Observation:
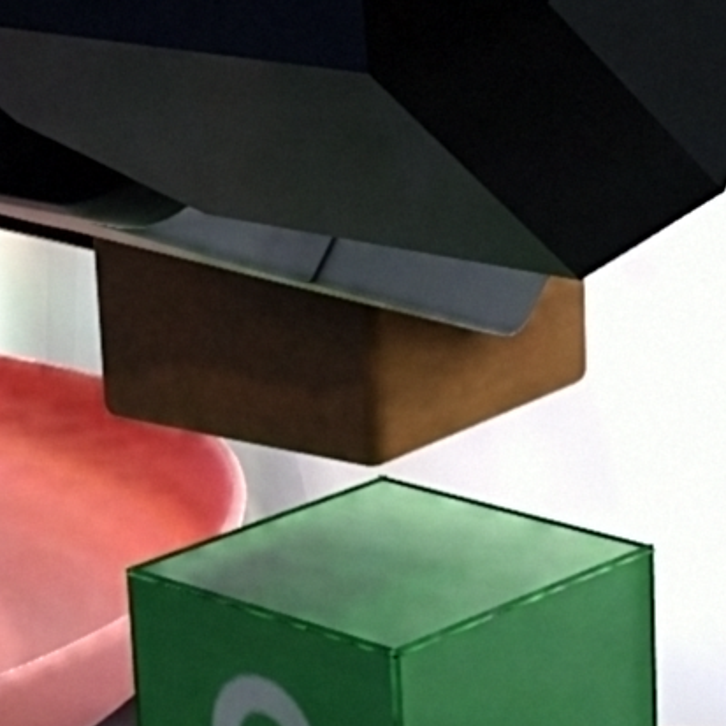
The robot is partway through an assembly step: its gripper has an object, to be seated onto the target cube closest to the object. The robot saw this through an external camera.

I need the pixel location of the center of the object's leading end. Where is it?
(346, 400)
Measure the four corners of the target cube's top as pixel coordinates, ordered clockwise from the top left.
(118, 572), (382, 477), (661, 547), (394, 656)
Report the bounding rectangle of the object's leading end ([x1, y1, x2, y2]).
[97, 337, 595, 474]
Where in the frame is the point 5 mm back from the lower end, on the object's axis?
(344, 342)
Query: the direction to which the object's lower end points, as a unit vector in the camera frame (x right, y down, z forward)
[0.06, 0.95, 0.31]
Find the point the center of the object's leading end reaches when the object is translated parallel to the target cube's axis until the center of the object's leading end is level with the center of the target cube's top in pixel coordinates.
(353, 528)
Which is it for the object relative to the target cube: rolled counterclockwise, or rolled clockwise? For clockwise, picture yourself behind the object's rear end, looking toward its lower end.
counterclockwise
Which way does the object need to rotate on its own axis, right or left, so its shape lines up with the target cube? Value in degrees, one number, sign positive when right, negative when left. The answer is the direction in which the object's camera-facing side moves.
-6
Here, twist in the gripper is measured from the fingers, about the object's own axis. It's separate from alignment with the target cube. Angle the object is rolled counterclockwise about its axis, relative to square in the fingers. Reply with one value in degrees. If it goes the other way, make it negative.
5
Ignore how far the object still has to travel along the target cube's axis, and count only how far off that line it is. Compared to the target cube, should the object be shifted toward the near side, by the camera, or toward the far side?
Toward the near side, 9 mm.
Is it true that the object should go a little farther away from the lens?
No
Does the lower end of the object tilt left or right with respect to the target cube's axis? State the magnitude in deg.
0°
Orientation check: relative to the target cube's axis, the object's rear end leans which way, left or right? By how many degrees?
0°
